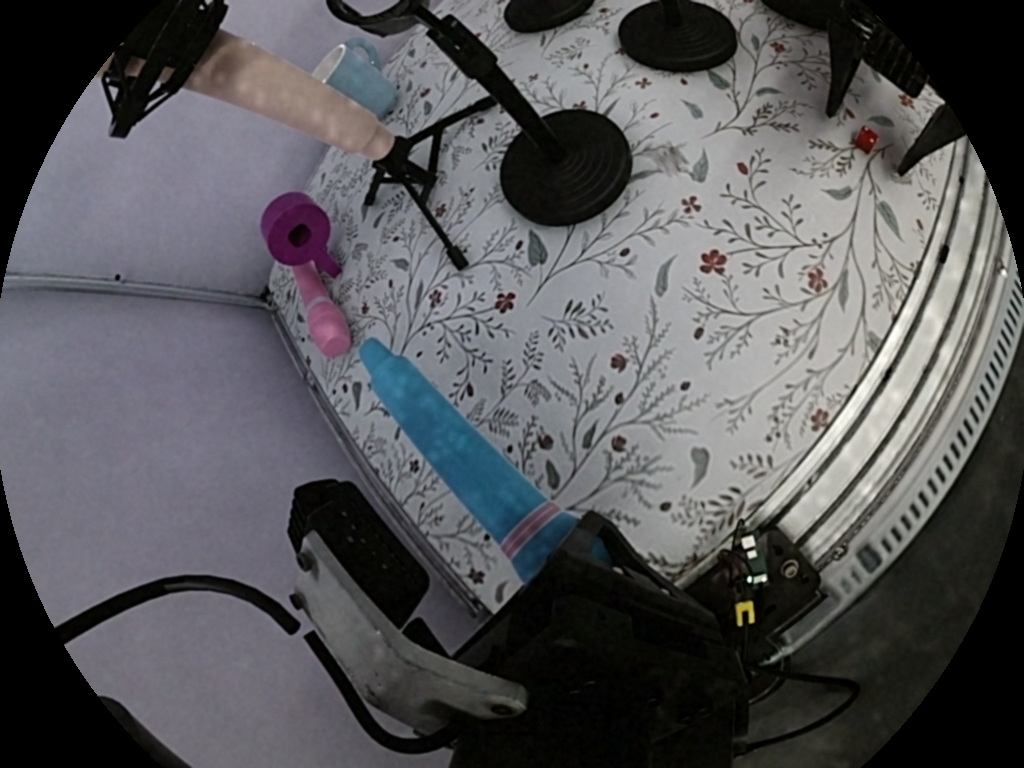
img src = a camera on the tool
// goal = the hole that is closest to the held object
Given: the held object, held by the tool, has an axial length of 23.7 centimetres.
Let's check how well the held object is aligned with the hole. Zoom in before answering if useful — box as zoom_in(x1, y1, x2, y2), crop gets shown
zoom_in(150, 130, 470, 450)
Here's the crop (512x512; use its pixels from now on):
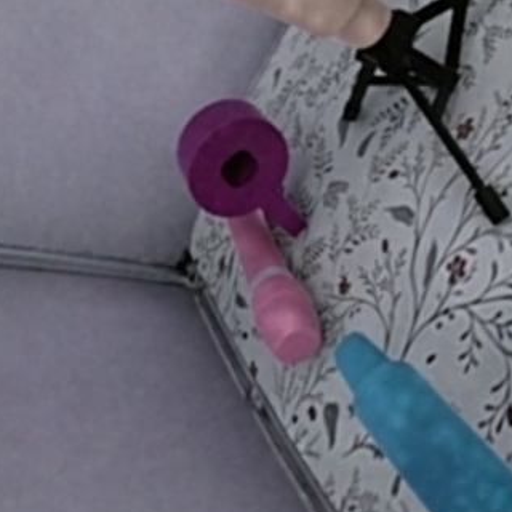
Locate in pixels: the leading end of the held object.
[349, 347]
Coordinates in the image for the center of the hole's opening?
[239, 169]
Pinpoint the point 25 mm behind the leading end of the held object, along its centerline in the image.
[374, 377]
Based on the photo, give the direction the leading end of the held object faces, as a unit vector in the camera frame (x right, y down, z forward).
[-0.67, -0.58, 0.46]
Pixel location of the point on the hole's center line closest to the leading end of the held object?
[367, 338]
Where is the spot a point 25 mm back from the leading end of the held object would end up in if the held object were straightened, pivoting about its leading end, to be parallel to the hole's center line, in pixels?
[375, 381]
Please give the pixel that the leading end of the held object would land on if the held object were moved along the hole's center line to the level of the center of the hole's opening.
[227, 173]
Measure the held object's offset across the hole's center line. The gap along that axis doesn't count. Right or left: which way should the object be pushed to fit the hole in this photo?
It should be pushed to the right.
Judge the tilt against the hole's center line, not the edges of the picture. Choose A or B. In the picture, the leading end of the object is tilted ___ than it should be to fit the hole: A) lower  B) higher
A
